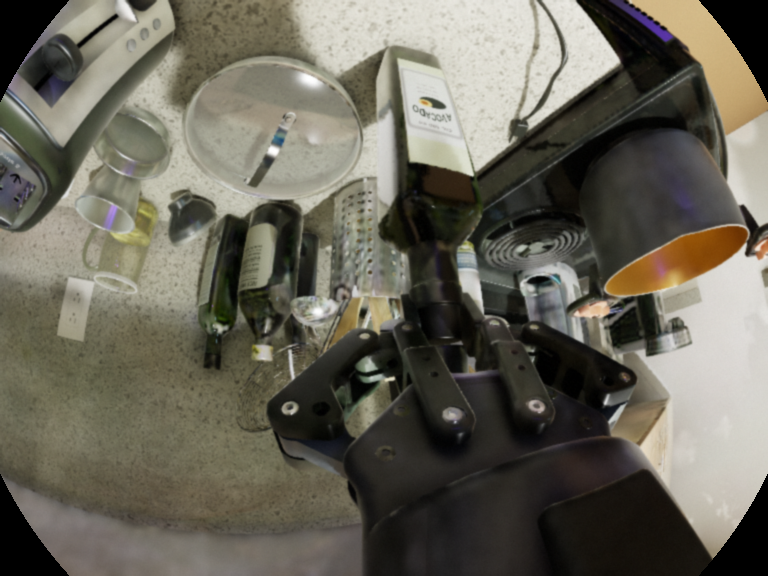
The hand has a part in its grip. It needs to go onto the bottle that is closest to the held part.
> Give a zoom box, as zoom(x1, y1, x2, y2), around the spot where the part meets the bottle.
zoom(390, 290, 490, 390)
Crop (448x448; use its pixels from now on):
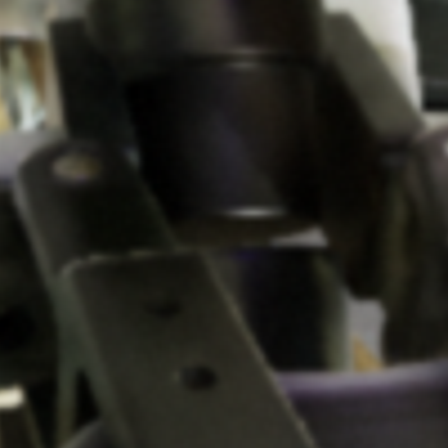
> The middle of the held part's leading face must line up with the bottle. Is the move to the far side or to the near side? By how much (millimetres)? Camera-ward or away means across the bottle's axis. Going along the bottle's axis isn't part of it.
Unclear from this view: somewhere between 5.0 mm to the near side and 10.0 mm to the far side. A closer look or another angle would help.
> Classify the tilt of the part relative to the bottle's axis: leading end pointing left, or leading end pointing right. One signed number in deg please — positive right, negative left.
0
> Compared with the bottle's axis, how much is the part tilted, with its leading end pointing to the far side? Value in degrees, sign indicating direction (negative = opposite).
0
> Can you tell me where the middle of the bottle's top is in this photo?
x=221, y=233
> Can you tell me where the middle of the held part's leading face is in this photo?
x=221, y=261
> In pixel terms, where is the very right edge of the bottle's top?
x=324, y=224
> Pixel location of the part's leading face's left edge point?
x=98, y=269
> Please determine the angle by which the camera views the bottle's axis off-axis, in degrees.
81
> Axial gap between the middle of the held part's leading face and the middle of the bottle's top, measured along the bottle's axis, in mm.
3.3 mm
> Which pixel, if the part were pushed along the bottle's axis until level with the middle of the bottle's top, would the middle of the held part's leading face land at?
x=219, y=235
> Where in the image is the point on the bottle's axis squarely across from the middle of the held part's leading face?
x=223, y=260
